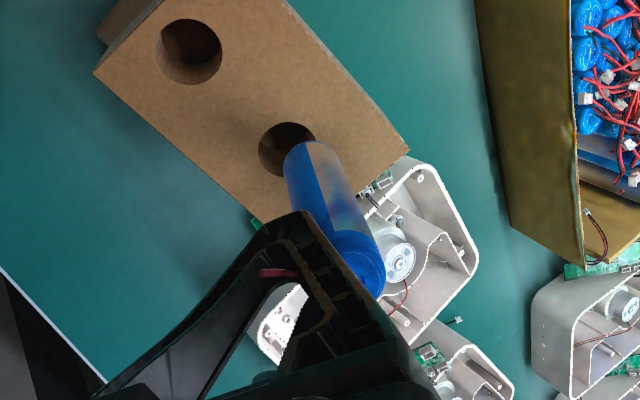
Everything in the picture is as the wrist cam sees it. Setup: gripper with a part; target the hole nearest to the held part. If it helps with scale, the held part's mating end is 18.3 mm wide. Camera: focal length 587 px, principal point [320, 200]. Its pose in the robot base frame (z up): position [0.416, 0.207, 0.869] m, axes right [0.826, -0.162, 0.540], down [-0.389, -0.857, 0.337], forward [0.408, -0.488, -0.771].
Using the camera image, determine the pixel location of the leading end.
[310, 165]

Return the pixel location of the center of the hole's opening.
[287, 150]

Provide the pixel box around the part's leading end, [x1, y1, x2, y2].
[282, 139, 338, 190]

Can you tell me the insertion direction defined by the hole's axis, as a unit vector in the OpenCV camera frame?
[-0.15, -0.47, 0.87]

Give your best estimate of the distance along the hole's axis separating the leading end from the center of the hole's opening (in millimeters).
9.0 mm

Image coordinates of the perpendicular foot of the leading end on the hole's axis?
[290, 161]

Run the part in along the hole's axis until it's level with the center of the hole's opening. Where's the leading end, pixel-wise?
[306, 154]

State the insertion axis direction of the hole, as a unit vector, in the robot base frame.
[0.41, 0.00, -0.91]

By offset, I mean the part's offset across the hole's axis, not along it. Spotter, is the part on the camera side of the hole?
No

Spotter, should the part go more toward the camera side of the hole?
Yes

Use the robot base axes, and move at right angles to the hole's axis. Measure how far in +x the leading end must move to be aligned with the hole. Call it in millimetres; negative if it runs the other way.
-5.5

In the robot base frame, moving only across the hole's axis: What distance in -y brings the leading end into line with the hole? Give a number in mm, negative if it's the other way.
-3.0

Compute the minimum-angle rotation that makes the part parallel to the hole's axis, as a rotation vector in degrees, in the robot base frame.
[0, 0, 0]

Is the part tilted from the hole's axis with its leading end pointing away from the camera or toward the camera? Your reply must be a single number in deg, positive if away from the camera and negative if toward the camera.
0

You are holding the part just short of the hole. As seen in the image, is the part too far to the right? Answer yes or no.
Yes

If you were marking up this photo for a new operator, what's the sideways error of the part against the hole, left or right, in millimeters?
Right, 5.7 mm
